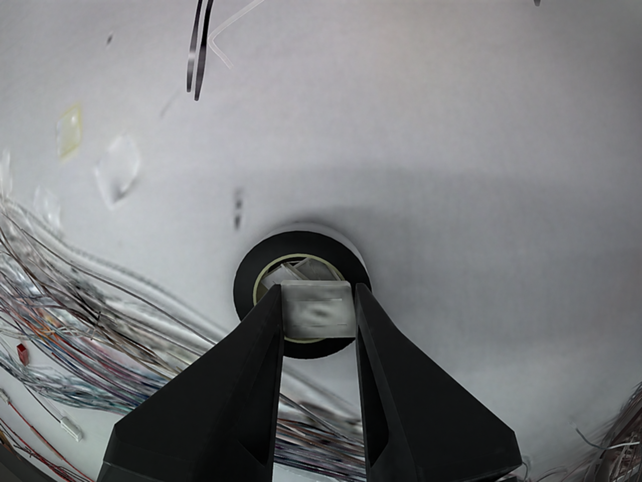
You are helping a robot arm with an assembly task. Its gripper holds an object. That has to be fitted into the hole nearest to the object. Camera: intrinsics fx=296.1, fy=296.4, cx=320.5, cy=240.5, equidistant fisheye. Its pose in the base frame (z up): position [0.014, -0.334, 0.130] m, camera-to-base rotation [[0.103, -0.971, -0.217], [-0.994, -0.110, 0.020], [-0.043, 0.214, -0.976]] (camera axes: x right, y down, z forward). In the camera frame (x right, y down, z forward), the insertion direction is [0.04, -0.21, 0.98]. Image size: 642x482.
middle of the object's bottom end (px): (319, 305)
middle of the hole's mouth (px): (301, 301)
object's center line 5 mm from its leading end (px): (319, 309)
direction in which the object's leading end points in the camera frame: [0.03, -0.07, 1.00]
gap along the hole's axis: 3.9 mm
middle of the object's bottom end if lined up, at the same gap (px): (299, 305)
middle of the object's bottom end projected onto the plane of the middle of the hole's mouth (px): (320, 301)
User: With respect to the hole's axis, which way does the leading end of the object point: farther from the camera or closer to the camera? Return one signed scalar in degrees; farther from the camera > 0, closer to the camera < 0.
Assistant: 8.2
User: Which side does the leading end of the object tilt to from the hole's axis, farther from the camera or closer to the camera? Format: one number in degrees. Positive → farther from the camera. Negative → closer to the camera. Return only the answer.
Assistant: 8.2
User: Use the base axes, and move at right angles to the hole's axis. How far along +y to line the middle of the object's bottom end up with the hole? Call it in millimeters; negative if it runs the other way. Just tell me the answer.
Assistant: 7.6
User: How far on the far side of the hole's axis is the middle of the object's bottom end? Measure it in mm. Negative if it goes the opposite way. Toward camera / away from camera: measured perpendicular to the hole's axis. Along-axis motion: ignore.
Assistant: -1.7
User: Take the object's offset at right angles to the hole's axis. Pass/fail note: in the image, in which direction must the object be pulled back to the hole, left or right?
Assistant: Left
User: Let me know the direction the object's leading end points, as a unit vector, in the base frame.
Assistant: [-0.14, 0.00, -0.99]
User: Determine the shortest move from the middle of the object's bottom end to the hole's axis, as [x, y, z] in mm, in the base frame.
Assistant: [-1.1, 7.6, 0.0]
